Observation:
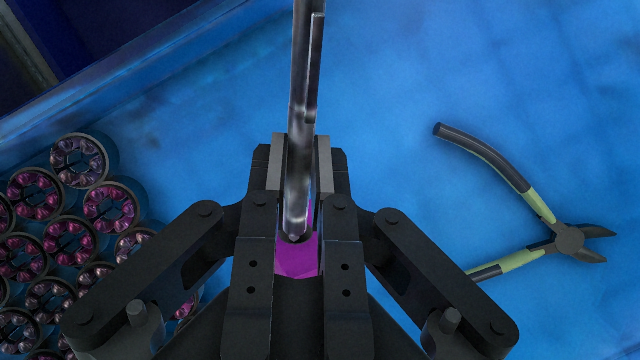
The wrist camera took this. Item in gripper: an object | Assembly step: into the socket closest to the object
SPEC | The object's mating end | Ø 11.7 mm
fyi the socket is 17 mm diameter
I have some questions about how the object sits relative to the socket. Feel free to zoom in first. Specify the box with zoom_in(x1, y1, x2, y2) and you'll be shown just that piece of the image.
zoom_in(230, 160, 370, 300)
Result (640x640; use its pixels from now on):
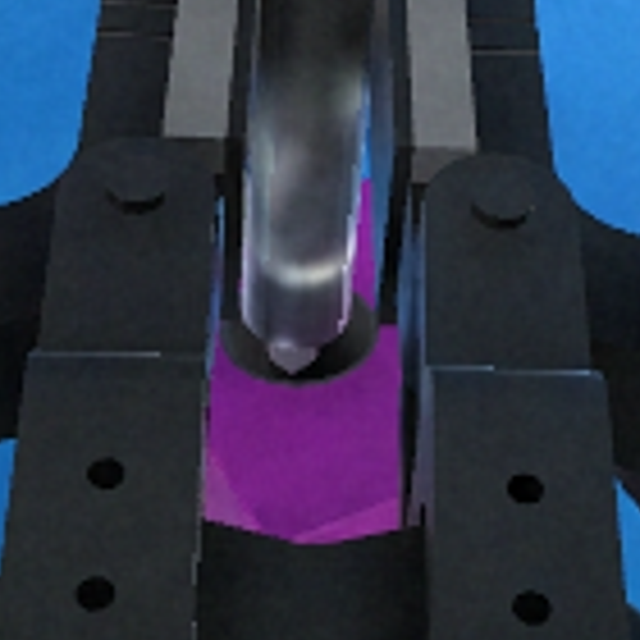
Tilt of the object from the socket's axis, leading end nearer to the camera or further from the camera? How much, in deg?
5 degrees further
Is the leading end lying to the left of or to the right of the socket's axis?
left
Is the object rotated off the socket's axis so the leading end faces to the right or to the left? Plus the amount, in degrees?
3 degrees left
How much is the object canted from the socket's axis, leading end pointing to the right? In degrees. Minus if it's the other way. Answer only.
-3
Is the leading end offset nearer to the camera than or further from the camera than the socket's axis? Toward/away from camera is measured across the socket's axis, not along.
nearer
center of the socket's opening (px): [299, 330]
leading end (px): [291, 370]
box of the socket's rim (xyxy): [226, 281, 372, 381]
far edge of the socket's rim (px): [298, 280]
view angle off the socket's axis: 47 degrees
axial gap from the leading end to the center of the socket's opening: 1.8 mm
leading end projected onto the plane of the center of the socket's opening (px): [291, 381]
